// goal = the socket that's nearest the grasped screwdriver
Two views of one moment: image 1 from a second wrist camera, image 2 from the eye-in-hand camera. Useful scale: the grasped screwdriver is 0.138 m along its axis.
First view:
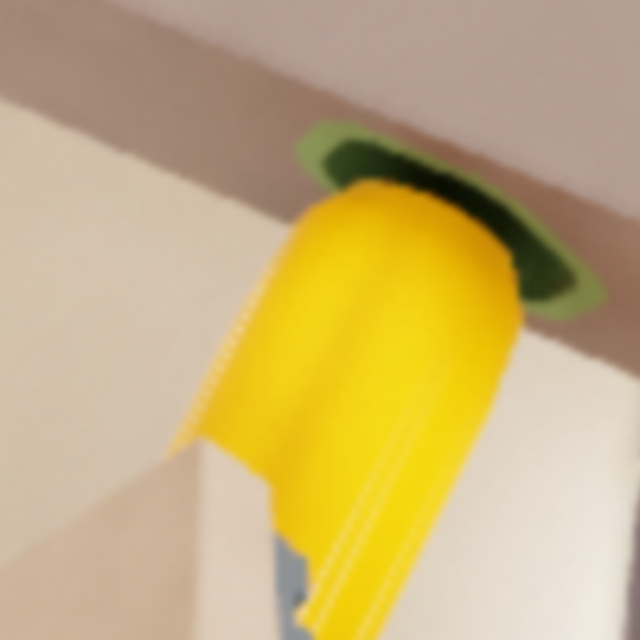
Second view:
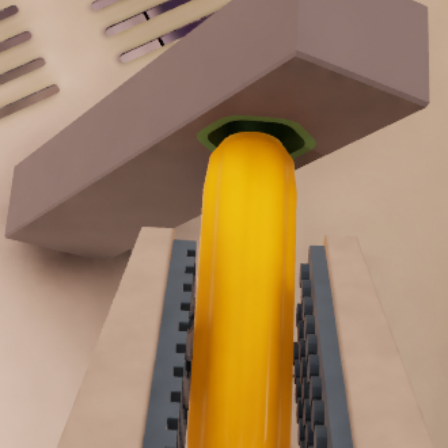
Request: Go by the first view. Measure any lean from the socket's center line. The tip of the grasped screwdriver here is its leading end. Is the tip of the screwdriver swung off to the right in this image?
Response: No.
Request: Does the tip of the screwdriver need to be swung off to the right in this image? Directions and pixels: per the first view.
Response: Yes.
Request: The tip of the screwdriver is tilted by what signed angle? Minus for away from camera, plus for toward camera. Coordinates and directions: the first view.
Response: -3°
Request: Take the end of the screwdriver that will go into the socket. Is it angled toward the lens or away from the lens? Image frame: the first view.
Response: Away from the lens
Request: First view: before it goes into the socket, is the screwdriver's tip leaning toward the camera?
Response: no
